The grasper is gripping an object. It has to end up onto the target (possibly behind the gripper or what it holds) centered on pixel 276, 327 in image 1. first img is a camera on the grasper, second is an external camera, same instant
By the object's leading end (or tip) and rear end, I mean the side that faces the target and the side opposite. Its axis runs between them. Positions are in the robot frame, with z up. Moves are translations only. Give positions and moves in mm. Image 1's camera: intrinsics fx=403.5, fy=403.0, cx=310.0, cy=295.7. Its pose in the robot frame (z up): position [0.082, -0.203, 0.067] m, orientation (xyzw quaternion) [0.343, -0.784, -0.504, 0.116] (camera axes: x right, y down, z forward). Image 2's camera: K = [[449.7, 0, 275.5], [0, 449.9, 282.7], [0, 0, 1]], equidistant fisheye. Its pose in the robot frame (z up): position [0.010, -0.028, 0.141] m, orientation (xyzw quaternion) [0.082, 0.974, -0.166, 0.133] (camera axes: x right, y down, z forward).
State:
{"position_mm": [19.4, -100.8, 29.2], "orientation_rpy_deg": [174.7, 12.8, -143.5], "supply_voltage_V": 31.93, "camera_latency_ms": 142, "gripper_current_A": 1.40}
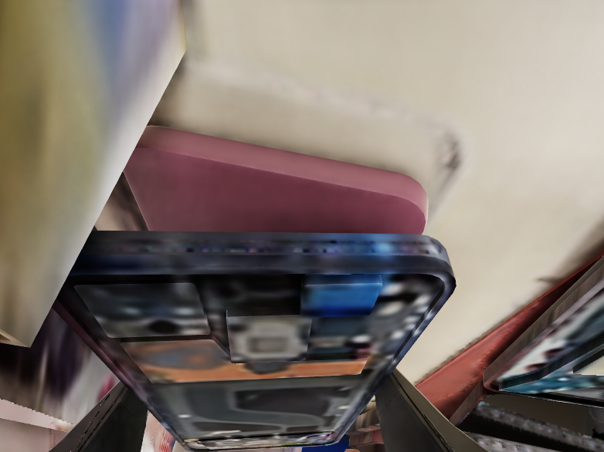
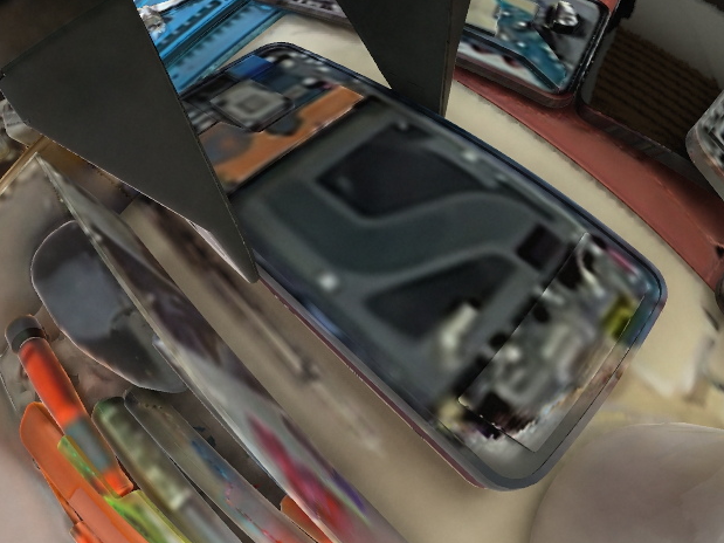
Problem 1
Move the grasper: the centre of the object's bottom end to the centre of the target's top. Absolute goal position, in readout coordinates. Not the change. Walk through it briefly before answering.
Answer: Now at [19.4, -100.8, 29.2]
Move by [-3.1, 4.2, -22.9]
x: 19.4 - 3.1 = 16.3
y: -100.8 + 4.2 = -96.6
z: 29.2 - 22.9 = 6.3
Final answer: [16.3, -96.6, 6.3]
